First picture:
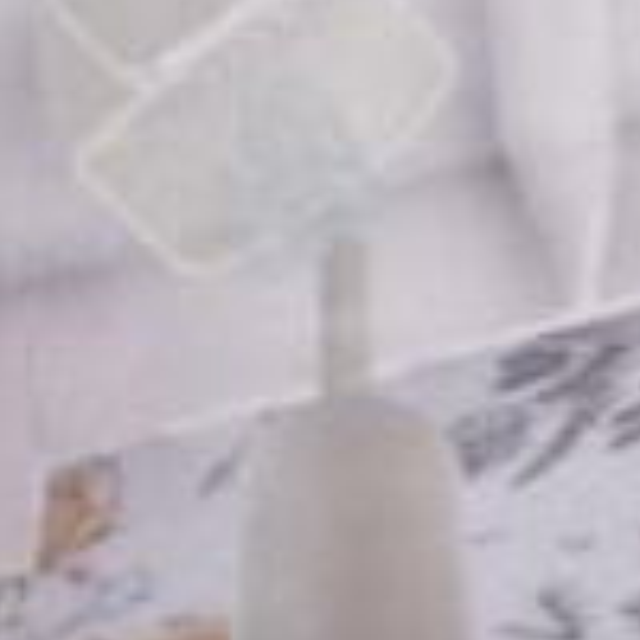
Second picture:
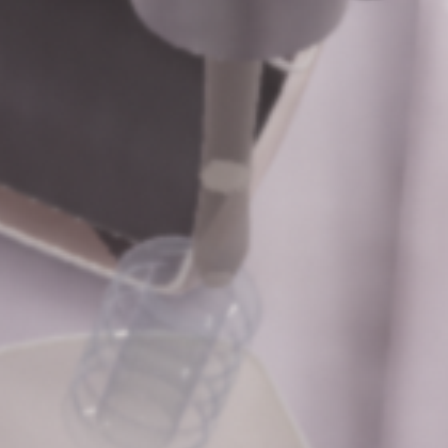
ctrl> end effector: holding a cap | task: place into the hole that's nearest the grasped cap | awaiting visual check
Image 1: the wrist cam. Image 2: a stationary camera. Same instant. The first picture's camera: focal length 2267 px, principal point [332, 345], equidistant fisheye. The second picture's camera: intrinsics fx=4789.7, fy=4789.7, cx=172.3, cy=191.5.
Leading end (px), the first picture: [342, 241]
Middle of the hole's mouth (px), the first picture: [317, 229]
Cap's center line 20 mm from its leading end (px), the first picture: [347, 410]
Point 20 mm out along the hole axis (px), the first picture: [387, 386]
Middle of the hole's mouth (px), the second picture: [192, 285]
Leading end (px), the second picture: [218, 279]
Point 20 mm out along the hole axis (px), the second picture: [273, 91]
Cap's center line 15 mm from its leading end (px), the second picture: [229, 124]
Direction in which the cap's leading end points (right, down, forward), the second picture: [-0.05, 0.75, 0.66]
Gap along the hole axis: 0.0017 m
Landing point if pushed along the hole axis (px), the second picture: [211, 294]
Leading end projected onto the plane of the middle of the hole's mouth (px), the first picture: [337, 229]
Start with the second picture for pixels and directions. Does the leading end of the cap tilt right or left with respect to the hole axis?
Right
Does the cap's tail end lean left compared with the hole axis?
Yes
